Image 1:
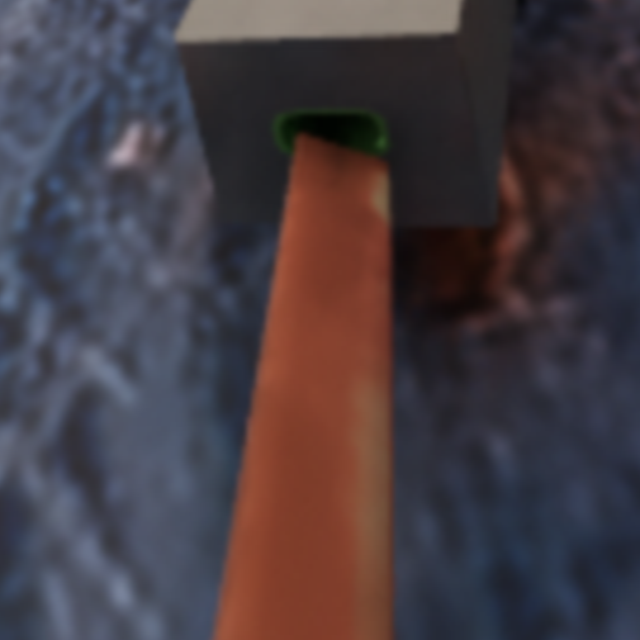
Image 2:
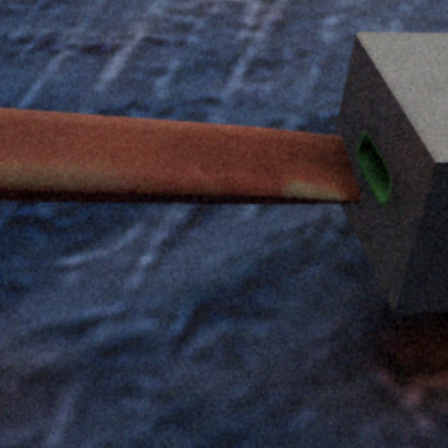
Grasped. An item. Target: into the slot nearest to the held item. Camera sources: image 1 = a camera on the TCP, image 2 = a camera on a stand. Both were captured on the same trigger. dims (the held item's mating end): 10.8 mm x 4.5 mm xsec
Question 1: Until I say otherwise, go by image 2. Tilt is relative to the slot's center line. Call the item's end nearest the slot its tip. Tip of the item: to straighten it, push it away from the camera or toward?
Toward
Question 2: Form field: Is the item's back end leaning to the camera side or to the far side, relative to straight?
The back end leans 16° to the camera side.
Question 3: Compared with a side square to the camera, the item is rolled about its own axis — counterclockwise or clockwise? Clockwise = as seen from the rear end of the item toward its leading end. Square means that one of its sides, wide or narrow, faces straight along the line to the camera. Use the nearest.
Counterclockwise
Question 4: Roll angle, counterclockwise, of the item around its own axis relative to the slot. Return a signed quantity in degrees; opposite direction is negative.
-25
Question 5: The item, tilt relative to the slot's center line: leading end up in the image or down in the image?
Down
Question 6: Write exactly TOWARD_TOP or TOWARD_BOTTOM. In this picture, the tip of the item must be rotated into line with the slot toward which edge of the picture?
TOWARD_TOP
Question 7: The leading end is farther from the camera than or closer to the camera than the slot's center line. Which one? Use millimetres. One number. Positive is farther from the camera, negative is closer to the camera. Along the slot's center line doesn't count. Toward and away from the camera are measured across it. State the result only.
-4
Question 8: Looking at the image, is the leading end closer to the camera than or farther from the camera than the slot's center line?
Closer
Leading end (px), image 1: (342, 149)
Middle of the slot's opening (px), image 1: (329, 133)
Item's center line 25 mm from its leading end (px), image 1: (327, 298)
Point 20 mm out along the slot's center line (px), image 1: (288, 280)
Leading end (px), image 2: (350, 169)
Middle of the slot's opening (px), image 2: (373, 168)
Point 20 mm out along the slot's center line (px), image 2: (238, 172)
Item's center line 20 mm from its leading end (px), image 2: (225, 163)
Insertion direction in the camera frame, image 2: [0.94, -0.03, 0.33]
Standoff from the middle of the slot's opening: 5 mm
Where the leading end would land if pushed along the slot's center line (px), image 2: (383, 168)
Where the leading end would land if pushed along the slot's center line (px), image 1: (350, 118)
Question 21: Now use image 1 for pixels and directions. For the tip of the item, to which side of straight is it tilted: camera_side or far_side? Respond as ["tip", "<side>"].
["tip", "far_side"]
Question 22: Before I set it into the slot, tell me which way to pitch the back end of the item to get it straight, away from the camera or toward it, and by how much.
Away from the camera by 15°
